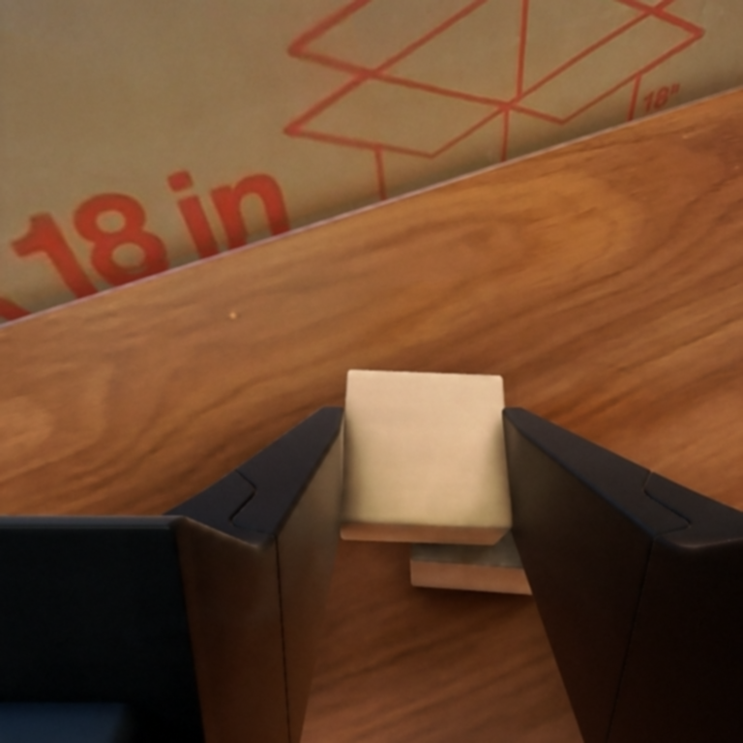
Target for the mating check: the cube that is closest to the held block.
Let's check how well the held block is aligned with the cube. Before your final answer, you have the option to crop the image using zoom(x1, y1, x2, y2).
zoom(290, 240, 740, 690)
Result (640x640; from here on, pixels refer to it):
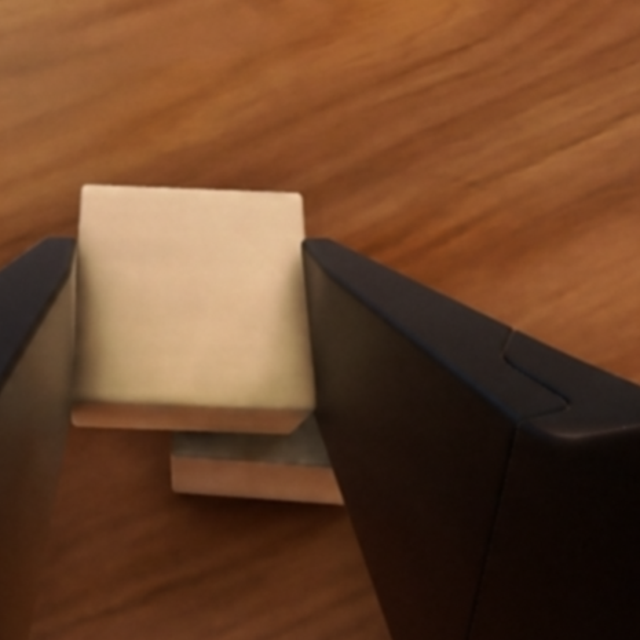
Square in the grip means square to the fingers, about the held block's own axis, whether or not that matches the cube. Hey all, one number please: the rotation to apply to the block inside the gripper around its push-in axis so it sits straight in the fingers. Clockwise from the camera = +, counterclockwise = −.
-2.1°
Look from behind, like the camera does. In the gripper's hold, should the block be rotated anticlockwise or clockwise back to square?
It should be rotated anticlockwise by 2.1 degrees.
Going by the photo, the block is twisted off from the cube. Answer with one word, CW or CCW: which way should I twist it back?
CW
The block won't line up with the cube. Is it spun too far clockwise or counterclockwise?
It's spun 3.2° too far counterclockwise.
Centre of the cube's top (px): (279, 356)
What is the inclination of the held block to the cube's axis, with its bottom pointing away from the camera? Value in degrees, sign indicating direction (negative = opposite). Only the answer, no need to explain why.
0.9
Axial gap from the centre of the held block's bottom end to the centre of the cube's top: 1.5 mm
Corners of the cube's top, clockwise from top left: (182, 252), (380, 265), (392, 475), (169, 455)
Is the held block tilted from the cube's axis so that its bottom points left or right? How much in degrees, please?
Left, 3.6°
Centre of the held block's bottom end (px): (182, 327)
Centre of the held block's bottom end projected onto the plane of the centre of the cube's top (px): (181, 331)
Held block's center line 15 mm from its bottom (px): (191, 291)
